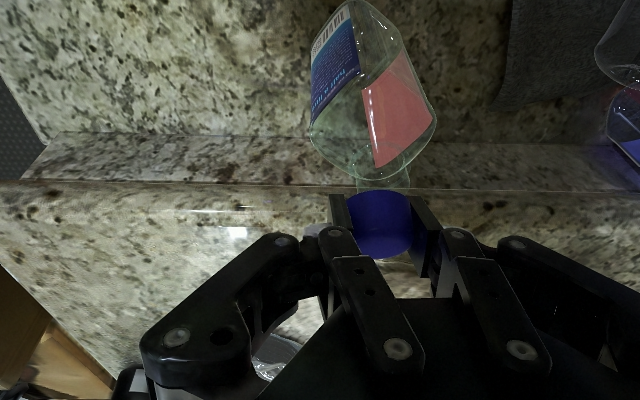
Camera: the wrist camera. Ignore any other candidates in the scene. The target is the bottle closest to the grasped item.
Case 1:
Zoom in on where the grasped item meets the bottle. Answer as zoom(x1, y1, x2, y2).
zoom(290, 140, 420, 270)
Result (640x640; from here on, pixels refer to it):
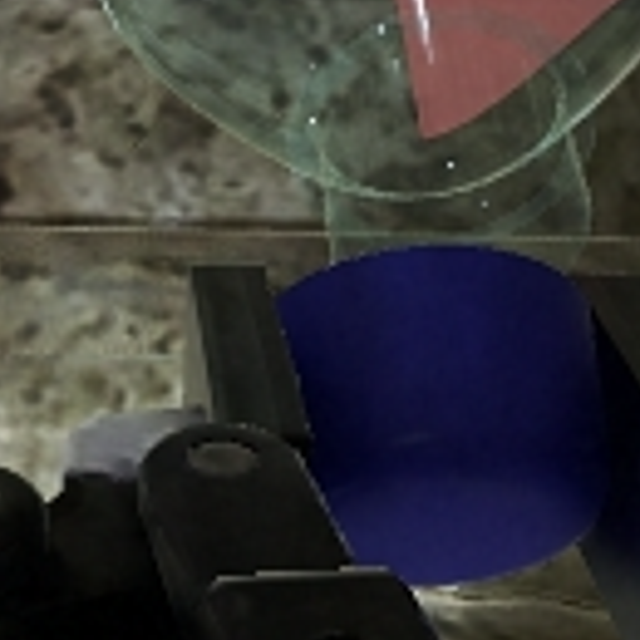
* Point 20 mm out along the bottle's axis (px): (490, 385)
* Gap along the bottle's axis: 12.9 mm
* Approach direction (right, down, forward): [-0.01, -0.71, 0.70]
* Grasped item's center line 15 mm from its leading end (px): (434, 480)
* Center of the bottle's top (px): (460, 232)
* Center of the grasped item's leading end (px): (419, 335)
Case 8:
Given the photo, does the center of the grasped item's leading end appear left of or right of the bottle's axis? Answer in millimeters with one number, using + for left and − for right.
+5.5
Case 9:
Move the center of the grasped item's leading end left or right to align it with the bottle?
Right
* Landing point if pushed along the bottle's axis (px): (403, 239)
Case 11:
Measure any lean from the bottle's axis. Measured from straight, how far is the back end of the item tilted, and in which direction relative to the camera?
12°, away from the camera
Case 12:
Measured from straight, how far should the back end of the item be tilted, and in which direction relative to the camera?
12°, toward the camera
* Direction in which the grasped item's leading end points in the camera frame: [-0.01, -0.85, 0.53]
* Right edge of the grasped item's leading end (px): (591, 313)
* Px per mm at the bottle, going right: 10.4
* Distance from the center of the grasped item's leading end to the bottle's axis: 5.5 mm
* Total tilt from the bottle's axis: 13°
